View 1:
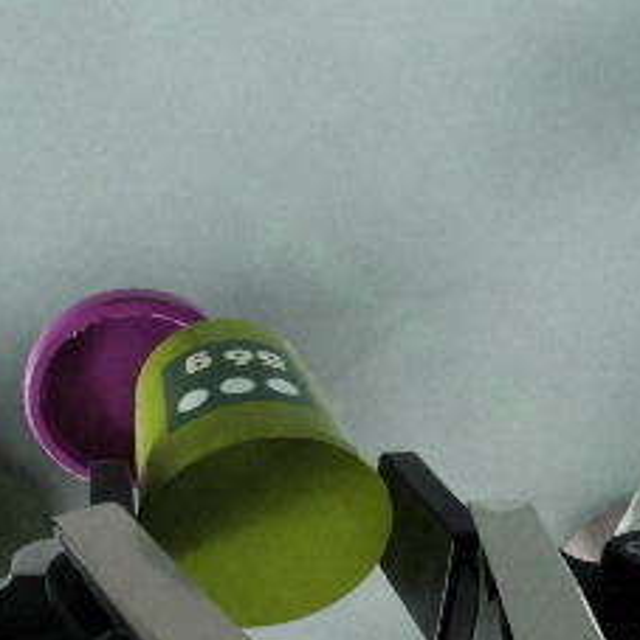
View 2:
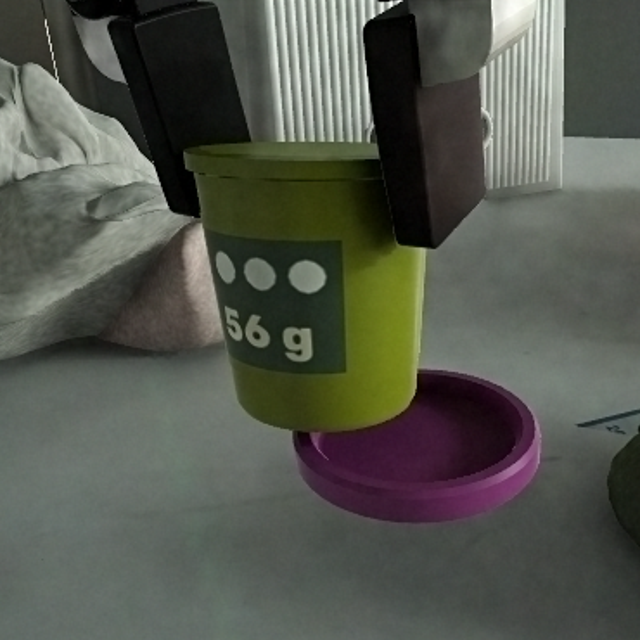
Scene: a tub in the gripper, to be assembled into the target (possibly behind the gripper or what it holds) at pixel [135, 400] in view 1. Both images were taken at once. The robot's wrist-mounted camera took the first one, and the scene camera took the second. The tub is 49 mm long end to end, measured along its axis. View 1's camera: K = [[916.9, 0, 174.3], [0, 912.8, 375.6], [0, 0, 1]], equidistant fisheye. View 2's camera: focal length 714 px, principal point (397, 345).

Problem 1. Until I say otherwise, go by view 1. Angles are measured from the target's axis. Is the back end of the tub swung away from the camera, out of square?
Yes
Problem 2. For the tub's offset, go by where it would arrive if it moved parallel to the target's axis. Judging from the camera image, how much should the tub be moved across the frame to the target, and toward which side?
19.0 mm toward the left
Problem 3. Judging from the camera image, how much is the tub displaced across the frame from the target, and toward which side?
19.0 mm toward the right
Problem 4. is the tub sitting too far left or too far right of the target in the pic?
too far right
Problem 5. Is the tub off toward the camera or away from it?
toward
